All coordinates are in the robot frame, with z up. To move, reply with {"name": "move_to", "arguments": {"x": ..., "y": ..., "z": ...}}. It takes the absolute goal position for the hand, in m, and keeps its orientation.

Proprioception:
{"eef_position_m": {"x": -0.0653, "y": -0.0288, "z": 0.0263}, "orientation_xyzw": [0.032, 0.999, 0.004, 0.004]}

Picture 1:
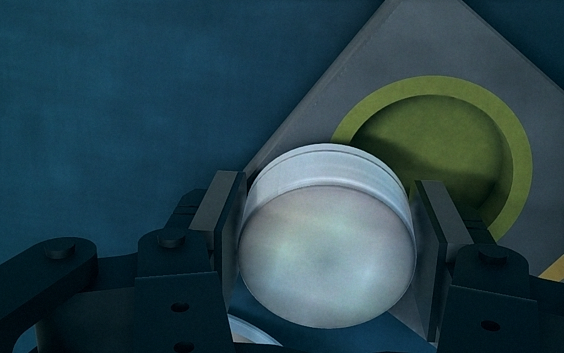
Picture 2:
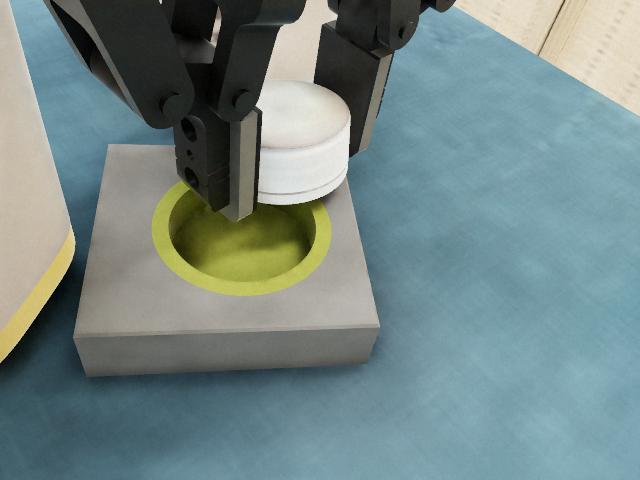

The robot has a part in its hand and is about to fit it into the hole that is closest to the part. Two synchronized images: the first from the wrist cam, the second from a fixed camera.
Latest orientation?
[0.032, 0.999, 0.004, 0.004]
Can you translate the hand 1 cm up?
{"name": "move_to", "arguments": {"x": -0.0653, "y": -0.0288, "z": 0.0363}}
